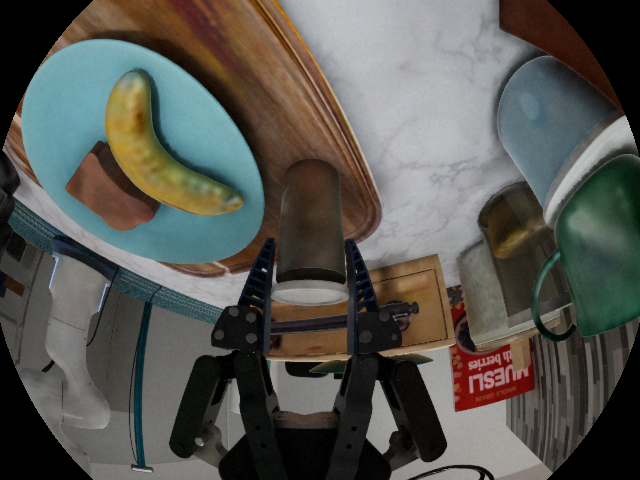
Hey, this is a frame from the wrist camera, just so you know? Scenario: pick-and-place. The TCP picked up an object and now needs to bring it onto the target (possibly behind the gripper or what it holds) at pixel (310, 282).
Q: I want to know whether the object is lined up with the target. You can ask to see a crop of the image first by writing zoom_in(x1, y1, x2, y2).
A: zoom_in(240, 190, 390, 340)
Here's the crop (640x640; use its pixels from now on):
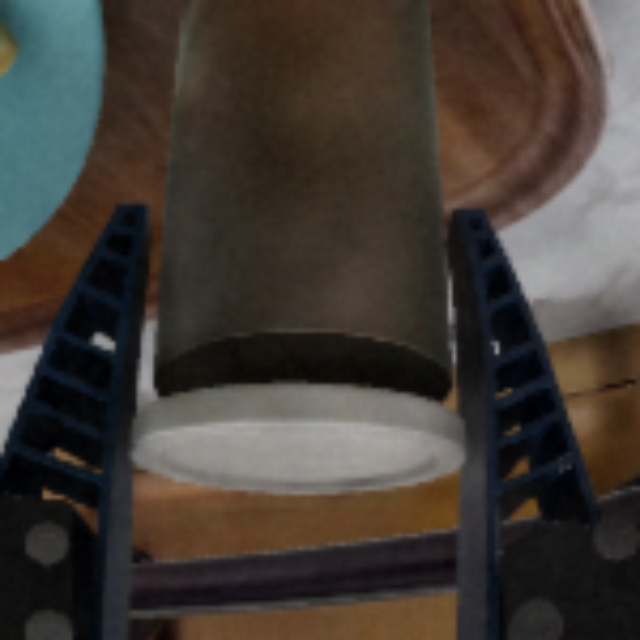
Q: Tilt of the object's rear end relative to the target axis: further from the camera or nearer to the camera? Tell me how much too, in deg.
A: Further, 5°
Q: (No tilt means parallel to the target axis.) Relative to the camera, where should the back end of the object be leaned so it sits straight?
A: Toward the camera
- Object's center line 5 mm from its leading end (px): (297, 466)
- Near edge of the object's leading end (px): (297, 380)
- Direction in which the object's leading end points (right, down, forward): [0.00, -0.90, 0.44]
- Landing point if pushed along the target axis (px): (298, 394)
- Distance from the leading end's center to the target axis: 1 mm
